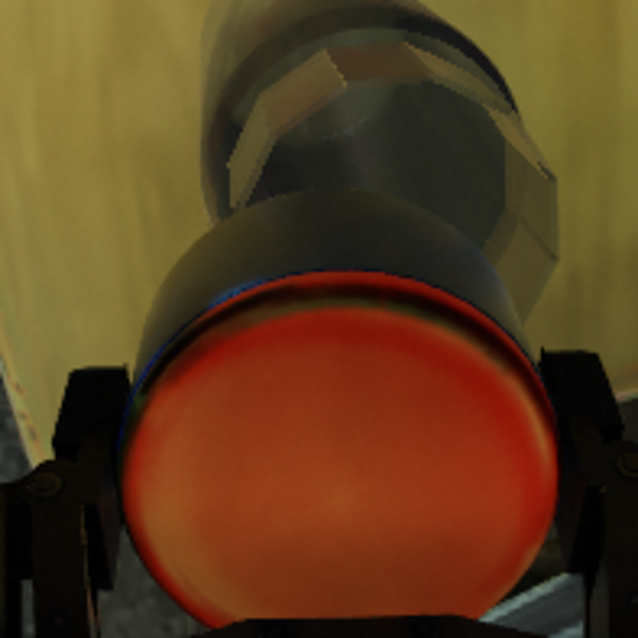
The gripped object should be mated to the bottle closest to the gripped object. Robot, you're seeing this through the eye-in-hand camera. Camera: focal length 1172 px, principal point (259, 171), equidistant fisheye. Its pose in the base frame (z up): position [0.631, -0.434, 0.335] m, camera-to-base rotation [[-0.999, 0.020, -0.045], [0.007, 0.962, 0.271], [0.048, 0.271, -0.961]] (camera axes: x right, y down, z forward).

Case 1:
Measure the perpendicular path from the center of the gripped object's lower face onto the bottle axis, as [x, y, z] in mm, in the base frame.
[-12.2, -19.6, 0.0]
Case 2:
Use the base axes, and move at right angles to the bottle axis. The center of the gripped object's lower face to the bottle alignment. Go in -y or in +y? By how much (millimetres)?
19.6 mm -y
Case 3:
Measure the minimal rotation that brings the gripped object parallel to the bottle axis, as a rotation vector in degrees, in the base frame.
[-1, -4, 0]
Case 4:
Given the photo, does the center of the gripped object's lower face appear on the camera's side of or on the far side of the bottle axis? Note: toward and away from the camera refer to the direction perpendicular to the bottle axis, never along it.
Far side
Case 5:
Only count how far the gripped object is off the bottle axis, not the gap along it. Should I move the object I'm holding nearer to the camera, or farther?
I should move it nearer.
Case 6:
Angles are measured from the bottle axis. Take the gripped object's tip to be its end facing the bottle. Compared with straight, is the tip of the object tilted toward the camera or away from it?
The tip is tilted 2° away from the camera.
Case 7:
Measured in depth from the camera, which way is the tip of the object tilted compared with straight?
Away from the camera
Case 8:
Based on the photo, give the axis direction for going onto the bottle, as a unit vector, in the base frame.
[0.00, 0.00, -1.00]
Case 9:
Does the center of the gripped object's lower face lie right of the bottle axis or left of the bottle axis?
Left
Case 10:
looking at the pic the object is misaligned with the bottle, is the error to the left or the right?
to the left
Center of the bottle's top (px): (400, 237)
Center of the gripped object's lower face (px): (331, 370)
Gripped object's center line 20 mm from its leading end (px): (336, 425)
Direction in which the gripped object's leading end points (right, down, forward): [0.03, -0.25, 0.97]
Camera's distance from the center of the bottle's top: 19.6 cm
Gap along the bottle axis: 9.1 mm
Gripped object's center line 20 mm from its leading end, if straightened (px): (345, 427)
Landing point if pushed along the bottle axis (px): (326, 347)
